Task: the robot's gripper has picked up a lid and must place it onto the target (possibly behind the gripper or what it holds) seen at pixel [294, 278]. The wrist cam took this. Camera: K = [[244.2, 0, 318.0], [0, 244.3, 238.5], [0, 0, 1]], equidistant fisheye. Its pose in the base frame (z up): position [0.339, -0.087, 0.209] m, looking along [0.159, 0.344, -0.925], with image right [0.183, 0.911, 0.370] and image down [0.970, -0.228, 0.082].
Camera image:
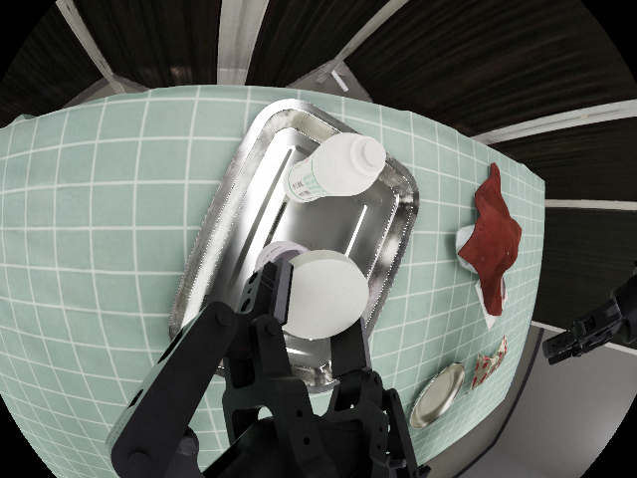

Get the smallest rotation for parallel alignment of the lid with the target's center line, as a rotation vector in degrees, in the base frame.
[-12, -15, 0]
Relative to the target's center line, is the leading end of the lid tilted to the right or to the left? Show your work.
Leading end at (317, 292)
10 mm back along its center line: (321, 302)
If it were straight, that would be at (324, 297)
The difference has a component of 2.6 px to the left
At about 1.76 px/mm, that's 2.6 / 1.76 = 1.5 mm
Its tail end leans asin(1.5 / 10) = 9° that way, so its leading end points to the right
Answer: Right
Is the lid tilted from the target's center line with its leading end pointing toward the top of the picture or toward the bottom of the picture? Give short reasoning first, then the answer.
Leading end at (317, 292)
10 mm back along its center line: (321, 302)
If it were straight, that would be at (324, 297)
The difference has a component of 5.2 px toward the bottom of the picture
At about 1.77 px/mm, that's 5.2 / 1.77 = 2.9 mm
Its tail end leans asin(2.9 / 10) = 17° that way, so its leading end points toward the top of the picture
Answer: Up
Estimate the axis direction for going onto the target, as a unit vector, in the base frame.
[0.00, 0.00, -1.00]
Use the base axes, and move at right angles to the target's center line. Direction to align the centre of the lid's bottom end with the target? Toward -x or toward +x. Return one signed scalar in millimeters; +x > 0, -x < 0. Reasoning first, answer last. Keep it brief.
Move to the right ≈ -2.5 mm, along [0.20, 0.98, 0.00]
Move toward the bottom of the picture ≈ 1.1 mm, along [0.98, -0.20, 0.00]
x: -2.5 × 0.2 + 1.1 × 0.98 = 0.6 mm
Answer: 0.6
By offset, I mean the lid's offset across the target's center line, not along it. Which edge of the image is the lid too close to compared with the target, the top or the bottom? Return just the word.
top
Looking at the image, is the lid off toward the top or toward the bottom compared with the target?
It's off toward the top of the image.
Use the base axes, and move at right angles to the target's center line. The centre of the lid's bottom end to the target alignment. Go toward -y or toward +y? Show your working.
Move to the right ≈ -2.5 mm, along [0.20, 0.98, 0.00]
Move toward the bottom of the picture ≈ 1.1 mm, along [0.98, -0.20, 0.00]
y: -2.5 × 0.98 + 1.1 × -0.2 = -2.7 mm
Answer: -y
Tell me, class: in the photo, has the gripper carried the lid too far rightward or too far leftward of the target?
It has carried it too far rightward.
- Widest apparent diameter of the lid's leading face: 93 px
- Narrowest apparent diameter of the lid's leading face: 75 px
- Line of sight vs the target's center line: 21 deg
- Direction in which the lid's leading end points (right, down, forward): [-0.21, -0.37, 0.90]
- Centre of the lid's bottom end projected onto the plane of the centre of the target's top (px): (297, 276)
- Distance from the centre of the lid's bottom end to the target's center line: 2.7 mm
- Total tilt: 19 deg
